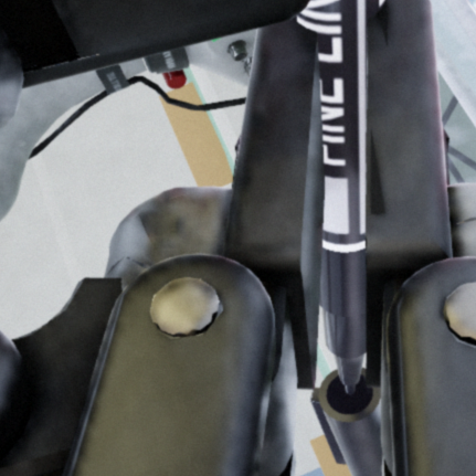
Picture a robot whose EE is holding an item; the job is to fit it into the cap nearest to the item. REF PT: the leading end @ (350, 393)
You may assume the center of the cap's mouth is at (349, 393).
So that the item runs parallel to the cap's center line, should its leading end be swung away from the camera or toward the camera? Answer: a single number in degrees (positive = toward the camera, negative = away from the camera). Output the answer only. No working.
-3
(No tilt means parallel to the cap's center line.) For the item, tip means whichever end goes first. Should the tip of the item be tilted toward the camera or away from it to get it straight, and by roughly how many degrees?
Away from the camera, 3°
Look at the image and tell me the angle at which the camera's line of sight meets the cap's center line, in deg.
30°
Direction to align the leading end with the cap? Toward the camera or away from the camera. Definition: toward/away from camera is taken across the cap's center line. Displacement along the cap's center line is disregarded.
Away
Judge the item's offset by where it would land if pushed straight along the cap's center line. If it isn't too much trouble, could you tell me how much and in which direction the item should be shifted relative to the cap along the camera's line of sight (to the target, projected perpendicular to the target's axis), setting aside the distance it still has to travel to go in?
1.7 mm away from the camera
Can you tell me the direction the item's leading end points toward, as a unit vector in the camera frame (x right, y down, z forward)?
[0.11, 0.71, 0.70]
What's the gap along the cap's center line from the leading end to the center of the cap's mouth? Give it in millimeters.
2.8 mm
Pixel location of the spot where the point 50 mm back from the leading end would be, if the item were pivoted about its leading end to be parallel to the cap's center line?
(285, 198)
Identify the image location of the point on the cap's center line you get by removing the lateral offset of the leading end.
(346, 385)
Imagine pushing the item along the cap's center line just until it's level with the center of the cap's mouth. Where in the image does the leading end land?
(352, 401)
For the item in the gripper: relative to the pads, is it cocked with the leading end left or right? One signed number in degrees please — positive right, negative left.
0
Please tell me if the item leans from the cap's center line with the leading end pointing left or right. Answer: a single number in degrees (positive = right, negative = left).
-9
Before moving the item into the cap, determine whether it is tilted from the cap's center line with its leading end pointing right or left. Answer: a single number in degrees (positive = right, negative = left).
-9
